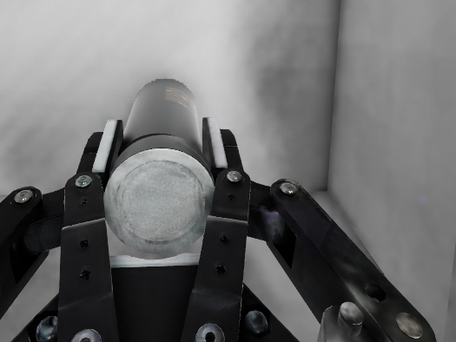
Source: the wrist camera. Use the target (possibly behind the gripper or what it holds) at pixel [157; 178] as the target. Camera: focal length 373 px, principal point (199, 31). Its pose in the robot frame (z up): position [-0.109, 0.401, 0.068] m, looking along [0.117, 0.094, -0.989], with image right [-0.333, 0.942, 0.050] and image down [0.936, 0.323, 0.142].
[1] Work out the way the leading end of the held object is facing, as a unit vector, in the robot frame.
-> [0.02, 0.01, -1.00]

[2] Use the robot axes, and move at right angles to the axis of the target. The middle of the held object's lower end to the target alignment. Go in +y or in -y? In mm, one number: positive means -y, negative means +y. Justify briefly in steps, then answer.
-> Move right ≈ -1.9 mm, along [-0.23, 0.97, 0.00]
Move away from the camera ≈ 4.8 mm, along [0.97, 0.23, 0.00]
y: -1.9 × 0.97 + 4.8 × 0.23 = -0.7 mm
Answer: 0.7

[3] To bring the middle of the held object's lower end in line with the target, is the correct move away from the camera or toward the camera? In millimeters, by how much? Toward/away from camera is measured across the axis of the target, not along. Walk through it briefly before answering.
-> Leading end at (161, 184), target at (157, 178)
Gap along the axis ≈ 12.7 mm
Pushed straight on, it lands at (163, 167)
Its miss has a component of 10.5 px toward the camera
Scale that way ≈ 2.19 px/mm
Offset = 10.5 / 2.19 = 4.8 mm
Answer: Away, 4.8 mm

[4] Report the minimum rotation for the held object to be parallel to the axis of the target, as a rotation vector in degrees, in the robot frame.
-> [0, 1, 0]

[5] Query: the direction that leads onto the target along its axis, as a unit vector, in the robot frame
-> [0.00, 0.00, -1.00]
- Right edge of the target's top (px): (204, 181)
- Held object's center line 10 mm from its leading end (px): (160, 198)
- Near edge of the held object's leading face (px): (166, 134)
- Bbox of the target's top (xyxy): [110, 133, 204, 220]
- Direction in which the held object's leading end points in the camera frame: [-0.05, -0.12, 0.99]
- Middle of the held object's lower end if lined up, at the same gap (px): (155, 195)
